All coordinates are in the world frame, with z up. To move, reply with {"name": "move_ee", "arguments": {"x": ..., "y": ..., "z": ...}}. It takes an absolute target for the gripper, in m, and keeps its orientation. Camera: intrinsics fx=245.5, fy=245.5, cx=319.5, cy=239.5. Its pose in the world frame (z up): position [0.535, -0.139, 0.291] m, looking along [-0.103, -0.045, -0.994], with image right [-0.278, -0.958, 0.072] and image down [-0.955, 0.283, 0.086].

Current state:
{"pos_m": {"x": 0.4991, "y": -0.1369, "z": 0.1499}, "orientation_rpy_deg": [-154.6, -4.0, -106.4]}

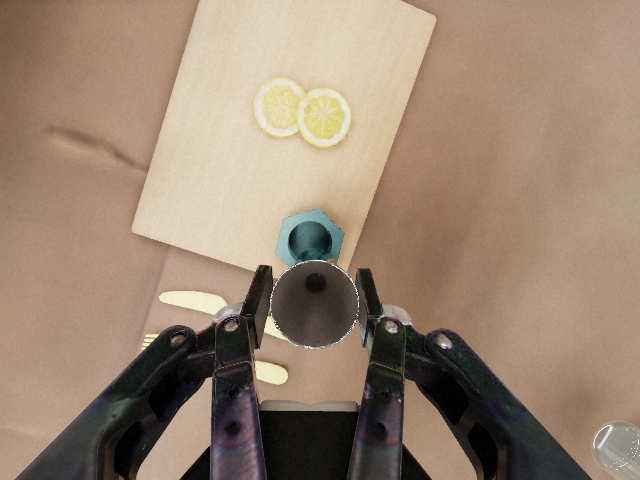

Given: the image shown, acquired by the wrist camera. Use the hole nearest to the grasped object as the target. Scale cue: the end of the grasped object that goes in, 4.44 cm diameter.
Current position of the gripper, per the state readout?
{"x": 0.4991, "y": -0.1369, "z": 0.1499}

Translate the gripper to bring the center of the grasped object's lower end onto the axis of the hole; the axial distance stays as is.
{"name": "move_ee", "arguments": {"x": 0.5261, "y": -0.1391, "z": 0.1499}}

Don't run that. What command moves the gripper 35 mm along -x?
{"name": "move_ee", "arguments": {"x": 0.4641, "y": -0.1369, "z": 0.1499}}
